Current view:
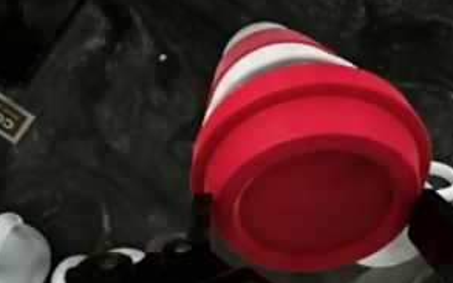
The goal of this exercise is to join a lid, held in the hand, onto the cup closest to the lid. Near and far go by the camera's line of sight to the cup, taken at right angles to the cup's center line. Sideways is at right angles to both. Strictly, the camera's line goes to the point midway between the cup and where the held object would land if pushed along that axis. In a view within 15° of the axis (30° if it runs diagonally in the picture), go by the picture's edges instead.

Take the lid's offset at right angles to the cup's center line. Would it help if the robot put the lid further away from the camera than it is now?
Yes
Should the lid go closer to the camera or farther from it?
Farther
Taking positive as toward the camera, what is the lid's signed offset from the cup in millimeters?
+2.0 mm
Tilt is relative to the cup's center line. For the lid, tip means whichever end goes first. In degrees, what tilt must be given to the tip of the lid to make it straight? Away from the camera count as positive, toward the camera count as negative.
+13°
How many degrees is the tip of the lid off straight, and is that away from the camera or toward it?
13°, toward the camera
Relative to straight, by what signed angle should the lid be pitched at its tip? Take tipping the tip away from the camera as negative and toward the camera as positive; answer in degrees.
-13°
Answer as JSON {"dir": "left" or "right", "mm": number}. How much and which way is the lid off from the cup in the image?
{"dir": "right", "mm": 1.2}
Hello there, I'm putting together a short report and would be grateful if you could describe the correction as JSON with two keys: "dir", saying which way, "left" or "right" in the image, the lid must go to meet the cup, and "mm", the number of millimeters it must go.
{"dir": "left", "mm": 1.2}
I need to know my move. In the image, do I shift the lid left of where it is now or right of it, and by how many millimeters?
Left of it, 1.2 mm
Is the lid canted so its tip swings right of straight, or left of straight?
Right
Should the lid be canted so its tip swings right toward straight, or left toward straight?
Left
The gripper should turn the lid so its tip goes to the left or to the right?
So the tip goes to the left.
